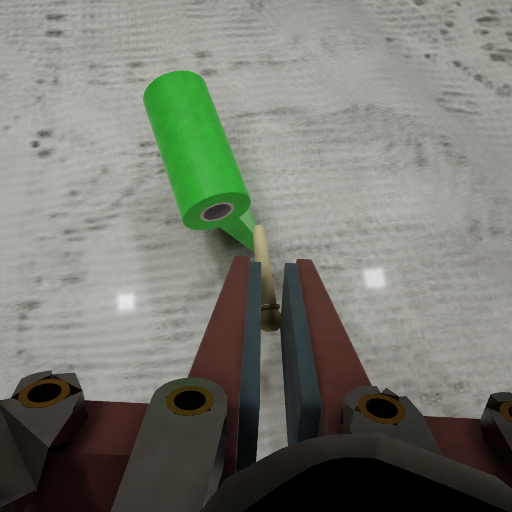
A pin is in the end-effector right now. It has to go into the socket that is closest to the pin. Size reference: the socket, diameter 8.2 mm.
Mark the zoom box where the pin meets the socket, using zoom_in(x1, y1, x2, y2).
zoom_in(150, 180, 310, 340)
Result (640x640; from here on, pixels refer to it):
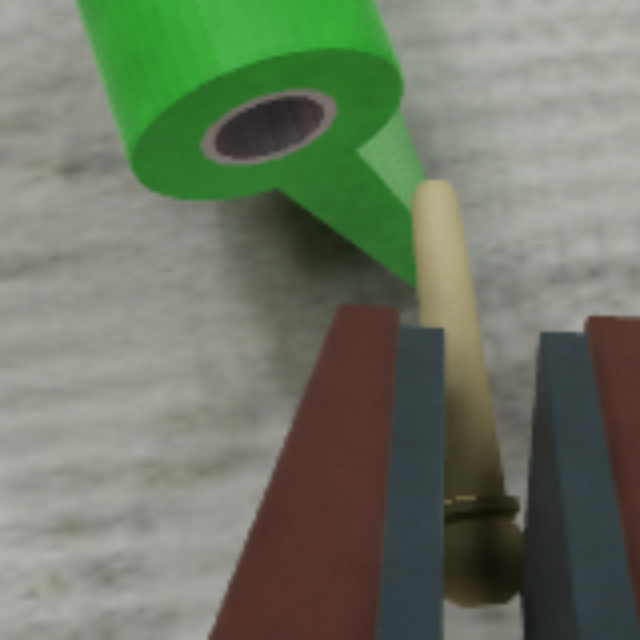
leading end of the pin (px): [432, 184]
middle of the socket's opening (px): [269, 128]
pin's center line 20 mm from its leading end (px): [466, 461]
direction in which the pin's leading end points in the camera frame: [-0.12, -0.97, 0.23]
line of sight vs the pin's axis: 73 degrees
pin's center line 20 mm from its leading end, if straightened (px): [530, 438]
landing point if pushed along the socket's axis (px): [403, 108]

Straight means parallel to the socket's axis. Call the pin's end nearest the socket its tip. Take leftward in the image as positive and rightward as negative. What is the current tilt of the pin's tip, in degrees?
-13°

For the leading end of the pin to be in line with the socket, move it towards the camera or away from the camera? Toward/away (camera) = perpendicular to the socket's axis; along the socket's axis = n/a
towards

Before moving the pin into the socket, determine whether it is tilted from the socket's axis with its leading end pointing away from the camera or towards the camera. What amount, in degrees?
6 degrees towards

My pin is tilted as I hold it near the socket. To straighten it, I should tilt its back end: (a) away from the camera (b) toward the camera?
b
